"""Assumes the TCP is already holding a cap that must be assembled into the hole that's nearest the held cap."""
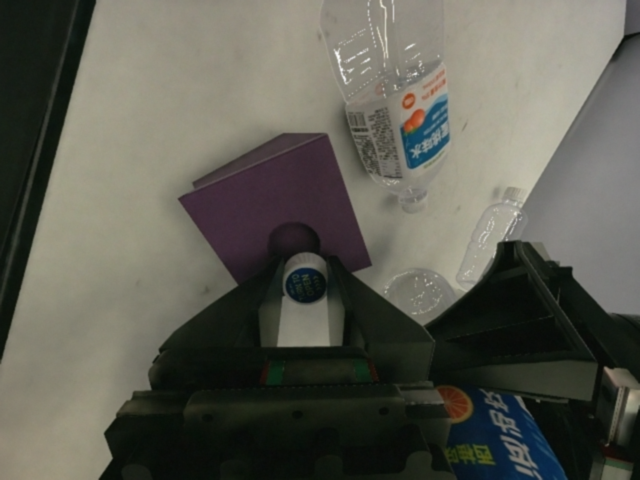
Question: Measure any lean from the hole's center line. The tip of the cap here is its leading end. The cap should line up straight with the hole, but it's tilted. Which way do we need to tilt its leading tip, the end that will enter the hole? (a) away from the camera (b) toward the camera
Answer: b
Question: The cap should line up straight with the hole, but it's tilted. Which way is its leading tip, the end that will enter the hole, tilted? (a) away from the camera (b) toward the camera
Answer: a
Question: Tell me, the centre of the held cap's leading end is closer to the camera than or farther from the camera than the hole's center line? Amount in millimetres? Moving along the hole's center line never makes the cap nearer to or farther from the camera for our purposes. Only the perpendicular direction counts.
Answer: farther, 17.3 mm
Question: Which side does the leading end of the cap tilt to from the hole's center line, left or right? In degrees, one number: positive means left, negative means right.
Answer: -1
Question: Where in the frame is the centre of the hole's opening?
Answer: (293, 246)
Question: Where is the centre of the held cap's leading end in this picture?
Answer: (306, 273)
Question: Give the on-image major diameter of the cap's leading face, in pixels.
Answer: 45 px
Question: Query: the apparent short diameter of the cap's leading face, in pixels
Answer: 40 px
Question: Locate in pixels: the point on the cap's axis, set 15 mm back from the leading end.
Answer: (306, 285)
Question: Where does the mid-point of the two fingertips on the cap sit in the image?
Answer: (305, 274)
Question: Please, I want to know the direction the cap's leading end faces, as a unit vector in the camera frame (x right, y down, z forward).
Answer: [-0.05, -0.35, 0.93]
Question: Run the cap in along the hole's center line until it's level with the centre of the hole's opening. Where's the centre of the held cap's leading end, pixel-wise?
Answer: (306, 269)
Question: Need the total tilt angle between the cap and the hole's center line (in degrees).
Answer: 6°
